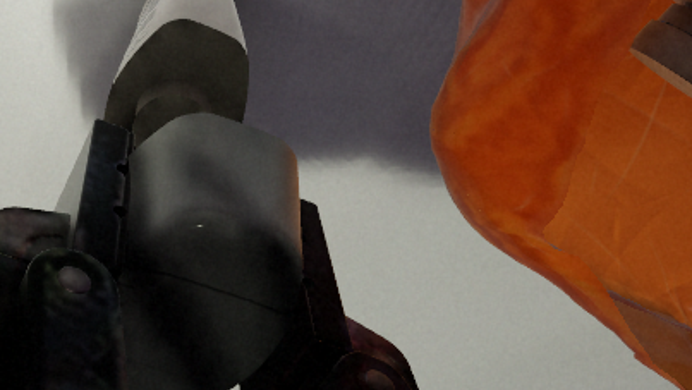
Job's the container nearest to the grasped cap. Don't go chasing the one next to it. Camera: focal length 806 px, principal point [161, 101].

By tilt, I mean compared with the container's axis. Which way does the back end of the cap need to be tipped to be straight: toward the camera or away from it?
The back end needs to be tipped toward the camera.
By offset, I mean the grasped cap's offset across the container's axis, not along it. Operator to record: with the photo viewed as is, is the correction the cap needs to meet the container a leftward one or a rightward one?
Leftward
